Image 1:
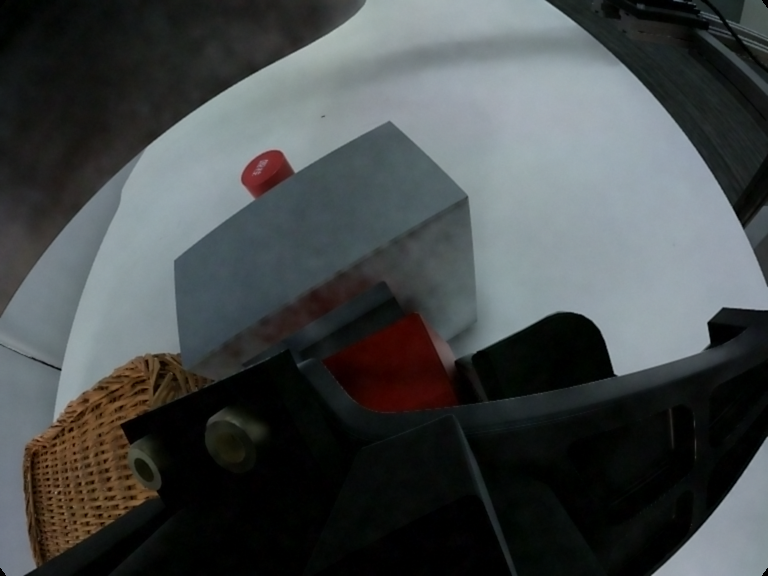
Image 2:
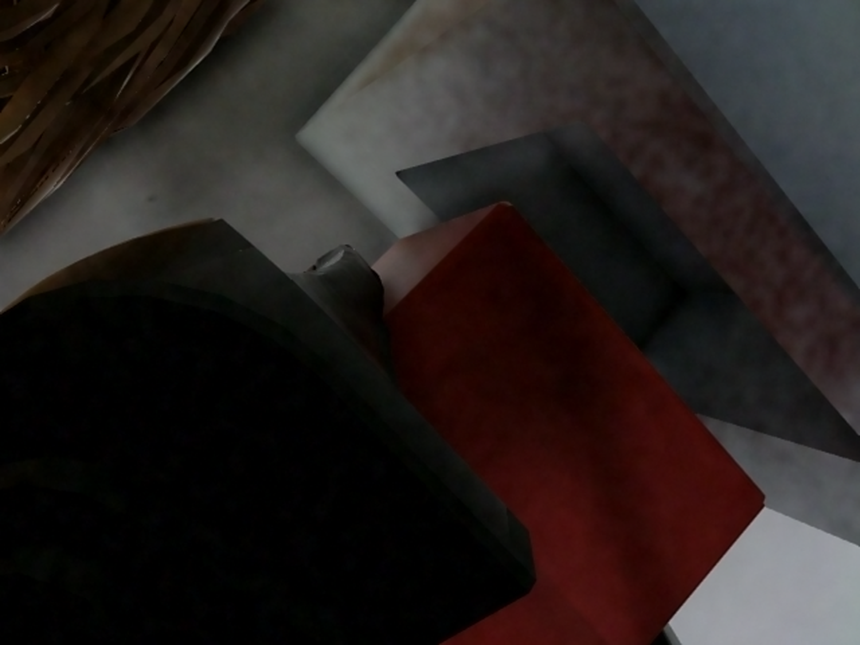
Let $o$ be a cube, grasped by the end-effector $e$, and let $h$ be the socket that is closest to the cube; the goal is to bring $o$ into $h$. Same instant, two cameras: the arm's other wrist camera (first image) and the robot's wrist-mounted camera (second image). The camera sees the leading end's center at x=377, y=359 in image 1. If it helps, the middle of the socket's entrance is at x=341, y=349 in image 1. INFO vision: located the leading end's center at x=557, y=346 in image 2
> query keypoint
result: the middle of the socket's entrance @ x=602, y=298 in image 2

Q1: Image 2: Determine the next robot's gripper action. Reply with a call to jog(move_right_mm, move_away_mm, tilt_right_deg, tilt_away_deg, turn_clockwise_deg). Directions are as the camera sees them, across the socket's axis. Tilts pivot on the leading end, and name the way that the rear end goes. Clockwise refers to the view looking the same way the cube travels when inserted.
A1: jog(0.8, -17.4, 5, 2, 7)

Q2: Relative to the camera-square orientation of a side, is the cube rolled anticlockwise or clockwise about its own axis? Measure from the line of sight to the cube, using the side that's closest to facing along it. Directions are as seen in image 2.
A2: Clockwise

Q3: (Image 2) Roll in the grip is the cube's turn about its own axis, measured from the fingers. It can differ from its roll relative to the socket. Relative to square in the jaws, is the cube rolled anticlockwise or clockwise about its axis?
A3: Anticlockwise
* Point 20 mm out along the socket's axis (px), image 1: x=364, y=400
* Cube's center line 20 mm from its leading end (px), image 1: x=396, y=407
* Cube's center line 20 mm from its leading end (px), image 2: x=462, y=446
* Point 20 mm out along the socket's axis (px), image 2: x=503, y=425
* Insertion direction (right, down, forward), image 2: [0.62, -0.77, 0.16]
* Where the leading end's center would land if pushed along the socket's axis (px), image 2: x=573, y=325
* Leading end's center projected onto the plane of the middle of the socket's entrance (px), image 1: x=373, y=350
